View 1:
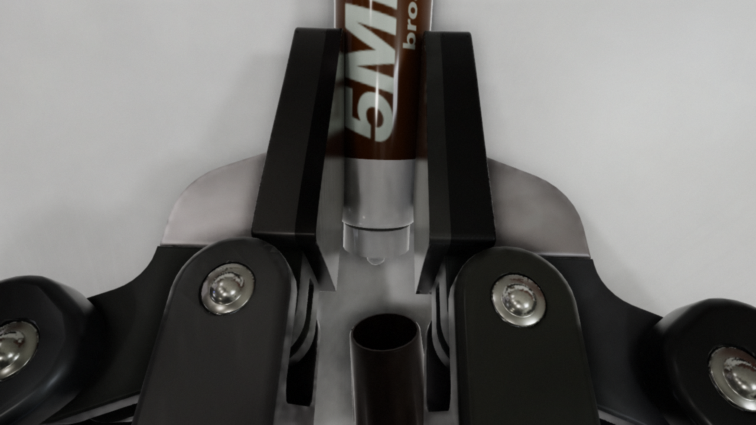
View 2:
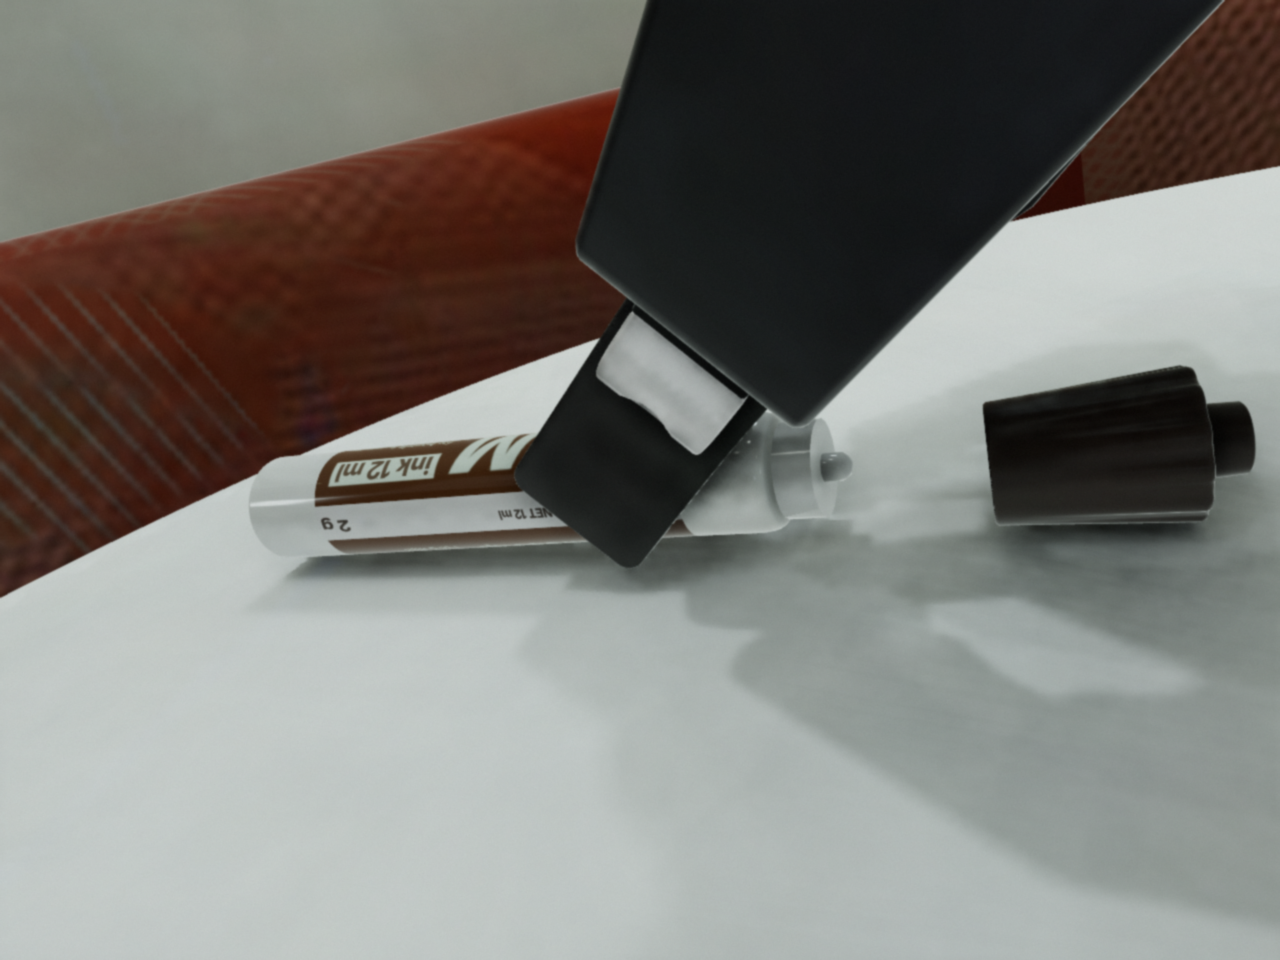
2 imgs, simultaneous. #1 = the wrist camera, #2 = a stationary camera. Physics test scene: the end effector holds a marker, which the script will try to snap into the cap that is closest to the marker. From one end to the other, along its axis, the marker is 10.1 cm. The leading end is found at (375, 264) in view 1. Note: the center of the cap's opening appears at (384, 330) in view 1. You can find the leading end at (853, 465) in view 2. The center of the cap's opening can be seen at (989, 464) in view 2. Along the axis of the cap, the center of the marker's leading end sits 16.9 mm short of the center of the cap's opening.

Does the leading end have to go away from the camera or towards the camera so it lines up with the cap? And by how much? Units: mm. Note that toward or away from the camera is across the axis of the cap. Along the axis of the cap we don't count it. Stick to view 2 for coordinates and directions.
away, 1 mm
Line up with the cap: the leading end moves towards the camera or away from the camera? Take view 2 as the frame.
away
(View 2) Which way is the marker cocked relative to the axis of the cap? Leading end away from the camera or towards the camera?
towards
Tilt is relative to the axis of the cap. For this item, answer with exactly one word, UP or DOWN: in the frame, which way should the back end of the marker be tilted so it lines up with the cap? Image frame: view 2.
DOWN
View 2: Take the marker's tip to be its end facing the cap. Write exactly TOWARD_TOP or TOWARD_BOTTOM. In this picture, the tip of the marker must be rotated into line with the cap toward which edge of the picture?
TOWARD_TOP
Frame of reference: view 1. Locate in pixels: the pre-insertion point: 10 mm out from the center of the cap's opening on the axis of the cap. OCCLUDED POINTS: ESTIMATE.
(381, 289)
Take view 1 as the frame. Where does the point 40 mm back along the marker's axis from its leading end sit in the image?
(381, 58)
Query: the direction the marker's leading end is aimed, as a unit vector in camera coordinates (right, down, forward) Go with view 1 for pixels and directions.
[-0.03, 0.97, 0.24]
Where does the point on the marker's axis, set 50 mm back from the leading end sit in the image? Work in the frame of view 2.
(532, 489)
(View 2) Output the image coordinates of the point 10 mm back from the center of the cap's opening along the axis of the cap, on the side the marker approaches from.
(908, 472)
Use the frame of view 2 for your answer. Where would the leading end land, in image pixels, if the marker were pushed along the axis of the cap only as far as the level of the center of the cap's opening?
(987, 450)
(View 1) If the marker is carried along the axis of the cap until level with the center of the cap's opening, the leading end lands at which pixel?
(382, 336)
